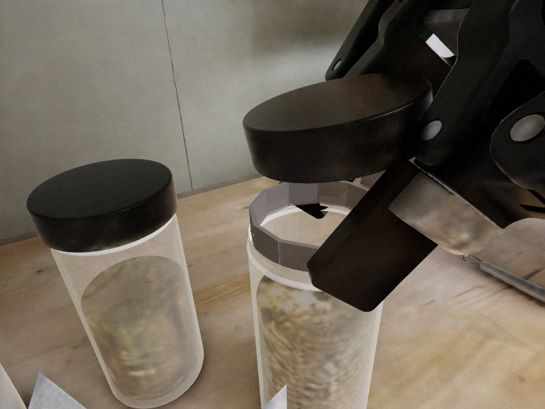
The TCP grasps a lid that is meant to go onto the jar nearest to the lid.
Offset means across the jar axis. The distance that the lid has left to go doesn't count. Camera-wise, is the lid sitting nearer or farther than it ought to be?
farther
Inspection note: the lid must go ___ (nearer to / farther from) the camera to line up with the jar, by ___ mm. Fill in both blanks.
Nearer to, 2 mm
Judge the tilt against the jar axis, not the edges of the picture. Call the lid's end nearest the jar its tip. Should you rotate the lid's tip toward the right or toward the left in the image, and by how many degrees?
Toward the left, 11°
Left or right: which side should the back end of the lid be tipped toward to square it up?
Right
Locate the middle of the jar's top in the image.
(318, 206)
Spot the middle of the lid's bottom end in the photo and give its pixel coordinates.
(337, 143)
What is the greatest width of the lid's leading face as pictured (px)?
182 px
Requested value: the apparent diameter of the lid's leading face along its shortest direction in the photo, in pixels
65 px
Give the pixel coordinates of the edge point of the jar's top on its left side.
(250, 202)
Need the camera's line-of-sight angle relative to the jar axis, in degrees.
60 deg
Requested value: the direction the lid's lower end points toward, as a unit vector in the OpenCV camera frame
[0.23, 0.85, 0.47]
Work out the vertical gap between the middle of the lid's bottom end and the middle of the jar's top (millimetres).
20 mm
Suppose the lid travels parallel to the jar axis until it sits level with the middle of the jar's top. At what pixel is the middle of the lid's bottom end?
(333, 203)
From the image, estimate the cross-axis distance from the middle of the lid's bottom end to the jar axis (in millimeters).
5 mm
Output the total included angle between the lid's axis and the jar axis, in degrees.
12 deg
